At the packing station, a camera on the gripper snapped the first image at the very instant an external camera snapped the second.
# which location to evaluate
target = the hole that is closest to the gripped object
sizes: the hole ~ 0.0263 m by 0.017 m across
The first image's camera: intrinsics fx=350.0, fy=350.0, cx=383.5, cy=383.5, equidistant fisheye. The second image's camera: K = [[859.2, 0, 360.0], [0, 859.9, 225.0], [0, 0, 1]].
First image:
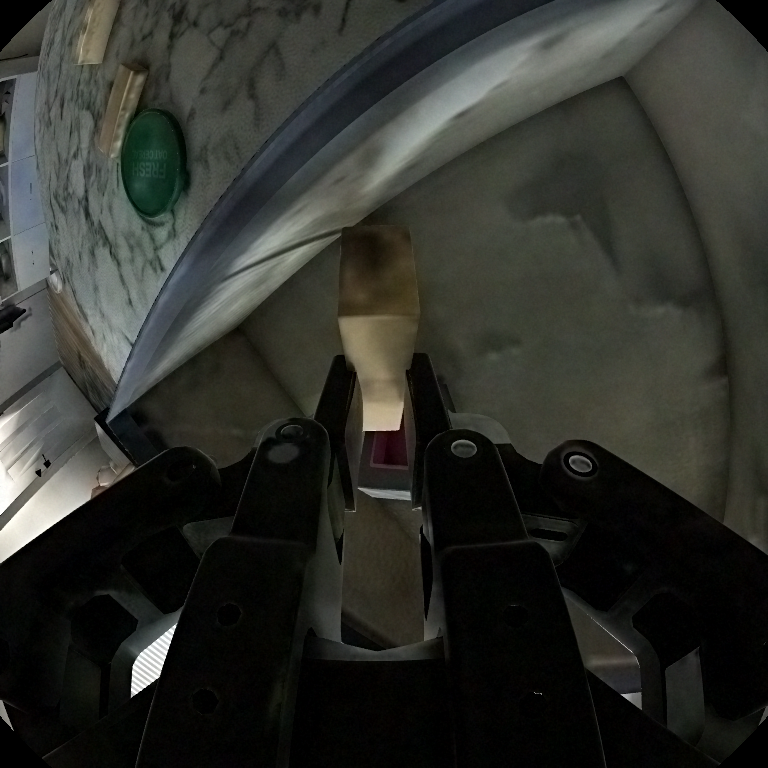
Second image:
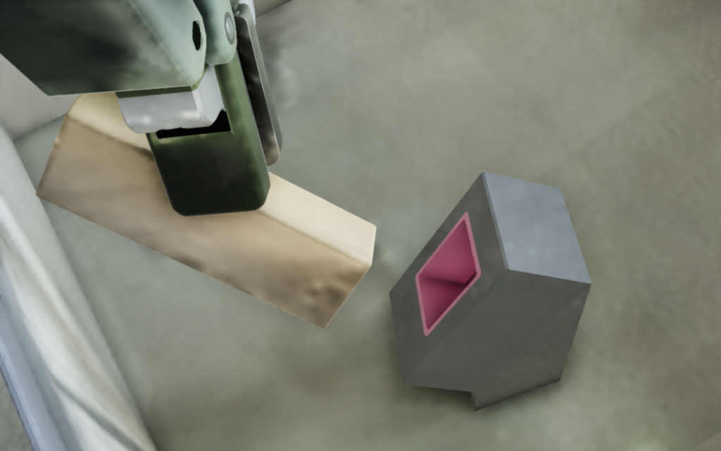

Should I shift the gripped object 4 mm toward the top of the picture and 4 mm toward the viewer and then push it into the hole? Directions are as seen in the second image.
No. Swing the gripped object's rear end 16 degrees toward the bottom of the picture and 8 degrees toward the viewer, pivoting on its leading end. Twist it 9 degrees clockwise, as seen from its rear end. Then make that move, and slide it straight in.
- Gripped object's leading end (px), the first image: [378, 400]
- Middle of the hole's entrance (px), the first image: [394, 436]
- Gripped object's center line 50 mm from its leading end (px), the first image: [372, 332]
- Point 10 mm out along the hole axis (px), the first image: [388, 428]
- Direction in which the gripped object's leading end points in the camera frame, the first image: [0.01, 0.40, 0.92]
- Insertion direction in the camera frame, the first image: [0.29, 0.47, 0.83]
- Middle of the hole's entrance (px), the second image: [445, 275]
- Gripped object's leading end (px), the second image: [351, 278]
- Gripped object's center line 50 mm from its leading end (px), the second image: [162, 189]
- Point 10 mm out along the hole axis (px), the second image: [410, 269]
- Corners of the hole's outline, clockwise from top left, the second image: [464, 217], [477, 274], [427, 331], [417, 276]
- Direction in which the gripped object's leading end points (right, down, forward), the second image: [0.88, 0.43, 0.23]
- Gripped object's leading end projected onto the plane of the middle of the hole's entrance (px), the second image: [435, 291]
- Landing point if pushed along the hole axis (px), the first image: [394, 423]
